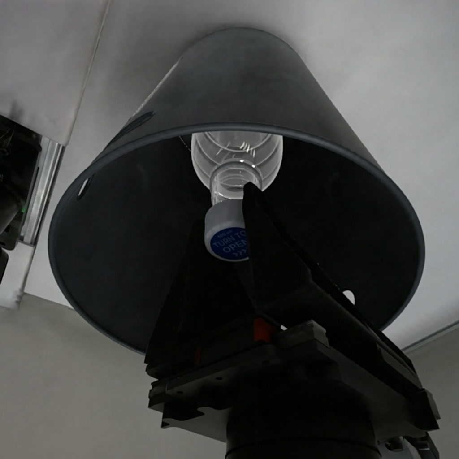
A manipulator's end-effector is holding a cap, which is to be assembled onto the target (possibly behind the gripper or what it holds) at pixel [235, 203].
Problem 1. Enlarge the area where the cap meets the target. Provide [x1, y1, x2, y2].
[160, 180, 260, 280]
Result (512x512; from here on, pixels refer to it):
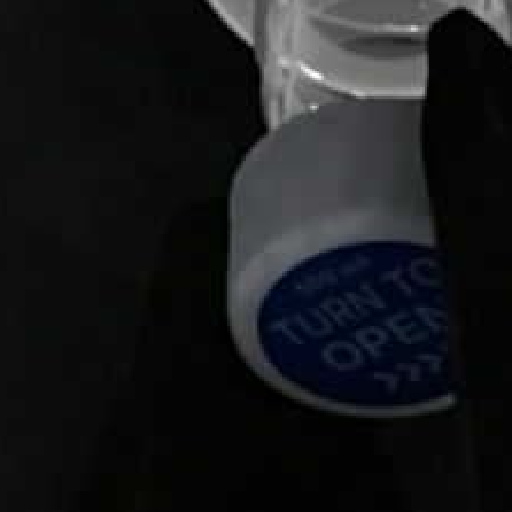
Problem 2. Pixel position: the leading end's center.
[380, 208]
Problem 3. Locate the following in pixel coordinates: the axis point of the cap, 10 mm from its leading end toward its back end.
[381, 279]
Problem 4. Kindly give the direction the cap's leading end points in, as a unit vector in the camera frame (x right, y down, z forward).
[-0.01, -0.72, 0.69]
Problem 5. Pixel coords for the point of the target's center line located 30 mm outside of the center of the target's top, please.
[377, 312]
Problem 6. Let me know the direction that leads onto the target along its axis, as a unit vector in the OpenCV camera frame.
[0.04, -0.67, 0.74]
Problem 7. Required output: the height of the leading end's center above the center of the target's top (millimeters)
12.4
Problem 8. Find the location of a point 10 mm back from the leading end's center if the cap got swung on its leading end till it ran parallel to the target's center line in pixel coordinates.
[377, 274]
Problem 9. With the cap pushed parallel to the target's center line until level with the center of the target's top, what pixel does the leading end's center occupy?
[383, 134]
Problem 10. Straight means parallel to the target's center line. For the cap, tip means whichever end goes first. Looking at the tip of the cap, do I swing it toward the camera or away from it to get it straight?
Away
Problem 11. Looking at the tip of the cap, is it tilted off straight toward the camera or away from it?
Toward
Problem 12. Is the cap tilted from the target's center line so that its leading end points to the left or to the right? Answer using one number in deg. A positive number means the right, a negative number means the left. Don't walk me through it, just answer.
-2
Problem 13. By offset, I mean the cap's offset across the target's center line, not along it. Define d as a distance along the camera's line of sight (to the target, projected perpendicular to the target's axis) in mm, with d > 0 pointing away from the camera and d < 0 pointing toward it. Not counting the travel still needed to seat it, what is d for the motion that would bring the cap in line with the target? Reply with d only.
-2.0
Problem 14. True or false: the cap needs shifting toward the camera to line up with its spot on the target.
True
